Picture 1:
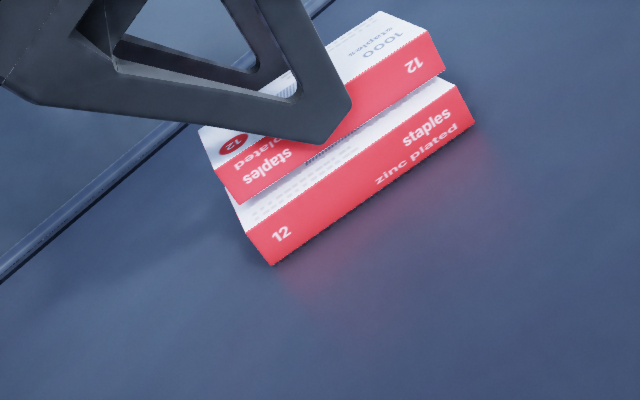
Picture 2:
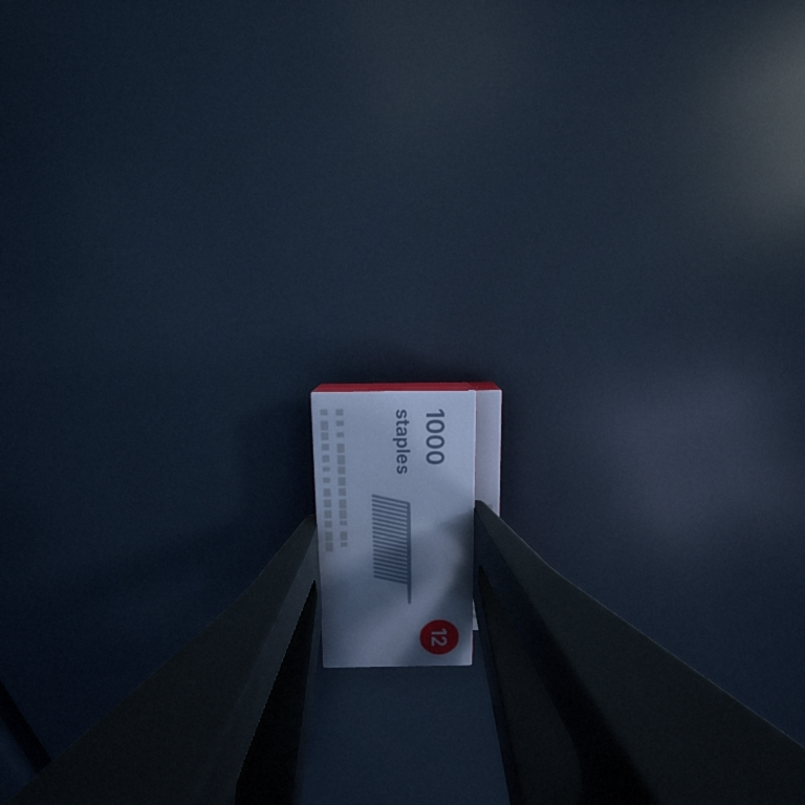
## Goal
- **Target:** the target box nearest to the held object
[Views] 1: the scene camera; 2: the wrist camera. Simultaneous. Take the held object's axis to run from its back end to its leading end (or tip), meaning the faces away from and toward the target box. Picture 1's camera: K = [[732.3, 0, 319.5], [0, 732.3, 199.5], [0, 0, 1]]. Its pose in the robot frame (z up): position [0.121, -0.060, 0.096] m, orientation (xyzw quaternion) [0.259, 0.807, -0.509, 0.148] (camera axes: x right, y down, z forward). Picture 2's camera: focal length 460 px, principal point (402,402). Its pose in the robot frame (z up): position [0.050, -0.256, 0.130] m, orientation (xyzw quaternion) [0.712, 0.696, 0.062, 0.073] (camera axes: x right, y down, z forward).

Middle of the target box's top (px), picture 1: (330,139)
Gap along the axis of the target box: 2.4 mm
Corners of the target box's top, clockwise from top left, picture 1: (221,186), (405,59), (457,84), (242,232)
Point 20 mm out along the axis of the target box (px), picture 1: (294,81)

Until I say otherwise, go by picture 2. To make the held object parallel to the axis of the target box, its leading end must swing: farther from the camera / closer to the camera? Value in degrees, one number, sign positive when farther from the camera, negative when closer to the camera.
-1
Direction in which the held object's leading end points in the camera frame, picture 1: [0.48, 0.75, 0.46]
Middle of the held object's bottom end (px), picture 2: (395,513)
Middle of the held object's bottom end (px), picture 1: (325,119)

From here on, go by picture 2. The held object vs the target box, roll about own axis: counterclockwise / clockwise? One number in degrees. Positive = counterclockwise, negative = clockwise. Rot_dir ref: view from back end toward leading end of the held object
-1

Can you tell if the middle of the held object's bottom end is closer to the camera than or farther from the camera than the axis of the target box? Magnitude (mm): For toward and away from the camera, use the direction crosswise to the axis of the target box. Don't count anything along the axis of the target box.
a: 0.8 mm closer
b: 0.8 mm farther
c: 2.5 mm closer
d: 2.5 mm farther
c

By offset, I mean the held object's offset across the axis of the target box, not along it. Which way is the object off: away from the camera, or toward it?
toward

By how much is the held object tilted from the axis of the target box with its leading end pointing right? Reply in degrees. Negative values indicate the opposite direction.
-1
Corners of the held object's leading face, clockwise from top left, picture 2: (319,383), (468,382), (464,631), (330,633)

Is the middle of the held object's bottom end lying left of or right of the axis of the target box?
Left

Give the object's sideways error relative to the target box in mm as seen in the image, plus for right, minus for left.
-9.0 mm
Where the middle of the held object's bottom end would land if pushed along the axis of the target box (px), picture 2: (396,509)
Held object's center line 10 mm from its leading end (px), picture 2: (395,531)
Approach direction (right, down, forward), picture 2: [0.01, -0.19, 0.98]
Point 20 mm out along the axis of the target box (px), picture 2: (435,557)
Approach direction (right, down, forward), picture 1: [0.50, 0.75, 0.44]
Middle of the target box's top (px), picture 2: (430,518)
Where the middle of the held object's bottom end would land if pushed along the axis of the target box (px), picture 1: (329,125)

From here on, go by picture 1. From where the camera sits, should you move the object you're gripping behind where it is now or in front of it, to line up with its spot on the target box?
In front

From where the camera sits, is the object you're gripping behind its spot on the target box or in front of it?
Behind

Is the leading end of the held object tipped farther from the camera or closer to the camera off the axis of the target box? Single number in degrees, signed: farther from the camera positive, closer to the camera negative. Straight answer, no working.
1
